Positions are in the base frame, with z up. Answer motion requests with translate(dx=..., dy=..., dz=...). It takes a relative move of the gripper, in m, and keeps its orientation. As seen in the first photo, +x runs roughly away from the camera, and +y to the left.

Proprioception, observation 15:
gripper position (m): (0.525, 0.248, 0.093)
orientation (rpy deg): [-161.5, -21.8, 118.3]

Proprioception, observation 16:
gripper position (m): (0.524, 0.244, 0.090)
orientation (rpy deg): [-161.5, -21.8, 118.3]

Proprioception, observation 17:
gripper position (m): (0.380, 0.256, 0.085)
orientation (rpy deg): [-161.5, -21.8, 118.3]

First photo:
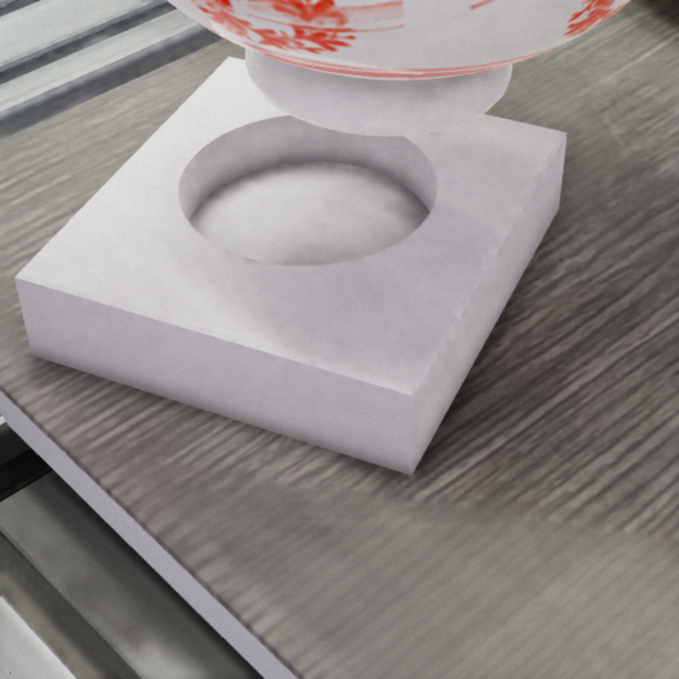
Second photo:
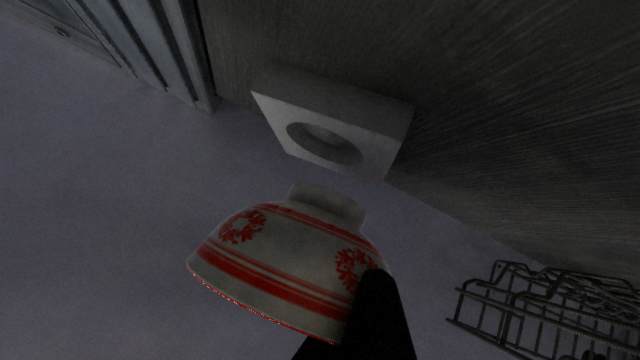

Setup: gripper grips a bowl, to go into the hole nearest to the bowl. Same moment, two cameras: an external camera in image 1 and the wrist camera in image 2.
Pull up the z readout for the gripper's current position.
0.085 m
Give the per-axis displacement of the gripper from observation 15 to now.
(-0.145, 0.008, -0.008)
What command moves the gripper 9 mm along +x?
translate(dx=0.009, dy=0.000, dz=0.000)
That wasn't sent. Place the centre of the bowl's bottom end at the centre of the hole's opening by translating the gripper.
translate(dx=0.008, dy=0.014, dz=-0.031)
